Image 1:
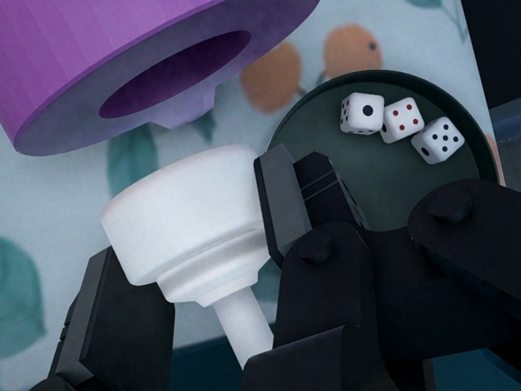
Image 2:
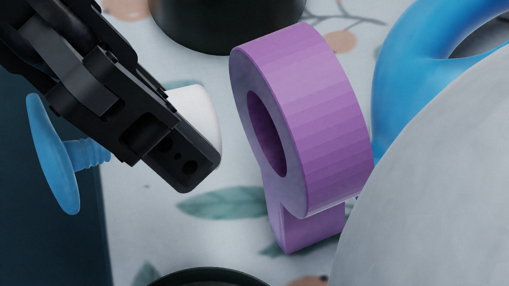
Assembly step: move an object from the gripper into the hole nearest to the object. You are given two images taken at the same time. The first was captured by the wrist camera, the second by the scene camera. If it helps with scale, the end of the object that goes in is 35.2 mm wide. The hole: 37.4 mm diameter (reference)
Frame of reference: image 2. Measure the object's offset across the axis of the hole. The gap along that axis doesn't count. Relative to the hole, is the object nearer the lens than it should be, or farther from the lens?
Farther
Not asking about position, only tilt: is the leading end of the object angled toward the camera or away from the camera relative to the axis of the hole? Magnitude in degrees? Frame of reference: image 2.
7° away
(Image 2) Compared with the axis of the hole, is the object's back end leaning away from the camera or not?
No
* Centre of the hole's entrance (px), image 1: (176, 76)
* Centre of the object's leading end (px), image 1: (178, 184)
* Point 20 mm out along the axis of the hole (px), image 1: (220, 156)
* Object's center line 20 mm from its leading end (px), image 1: (219, 269)
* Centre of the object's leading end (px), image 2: (206, 127)
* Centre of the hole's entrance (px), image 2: (266, 134)
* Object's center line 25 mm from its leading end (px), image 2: (147, 140)
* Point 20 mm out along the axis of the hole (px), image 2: (221, 152)
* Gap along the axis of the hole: 21.1 mm
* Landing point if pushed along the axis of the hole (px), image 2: (254, 108)
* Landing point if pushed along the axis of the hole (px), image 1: (129, 96)
